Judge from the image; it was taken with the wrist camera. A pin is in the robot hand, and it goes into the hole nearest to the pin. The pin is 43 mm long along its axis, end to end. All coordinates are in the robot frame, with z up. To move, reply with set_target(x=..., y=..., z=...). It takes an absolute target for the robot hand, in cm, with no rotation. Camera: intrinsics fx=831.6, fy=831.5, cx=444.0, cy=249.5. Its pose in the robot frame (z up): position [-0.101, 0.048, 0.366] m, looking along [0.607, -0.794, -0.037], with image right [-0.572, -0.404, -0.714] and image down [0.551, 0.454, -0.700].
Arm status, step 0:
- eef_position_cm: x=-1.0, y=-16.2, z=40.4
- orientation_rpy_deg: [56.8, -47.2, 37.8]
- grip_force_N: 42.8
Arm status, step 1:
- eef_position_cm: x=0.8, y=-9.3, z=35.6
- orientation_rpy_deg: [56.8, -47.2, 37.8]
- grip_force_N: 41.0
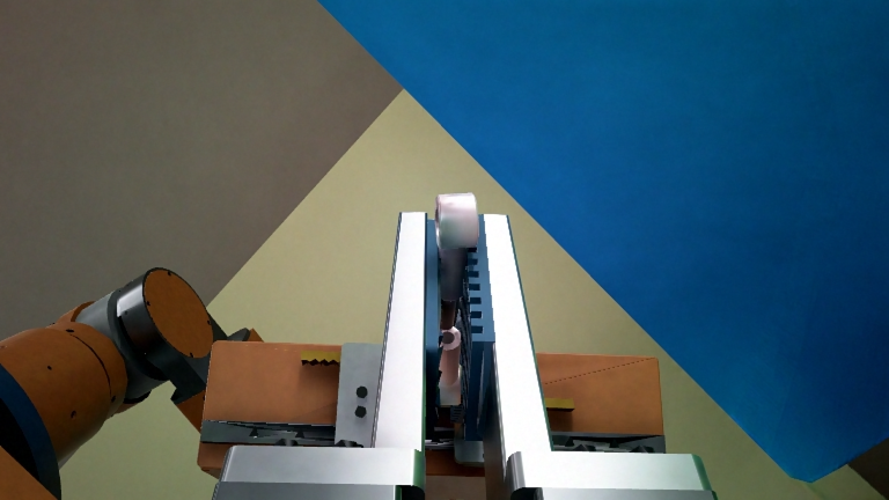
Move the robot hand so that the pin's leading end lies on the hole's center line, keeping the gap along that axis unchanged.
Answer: set_target(x=0.8, y=-9.2, z=35.5)

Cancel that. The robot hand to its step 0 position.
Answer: set_target(x=-1.0, y=-16.2, z=40.4)

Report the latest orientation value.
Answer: [56.8, -47.2, 37.8]

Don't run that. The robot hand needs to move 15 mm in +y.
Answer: set_target(x=0.8, y=-7.8, z=35.6)
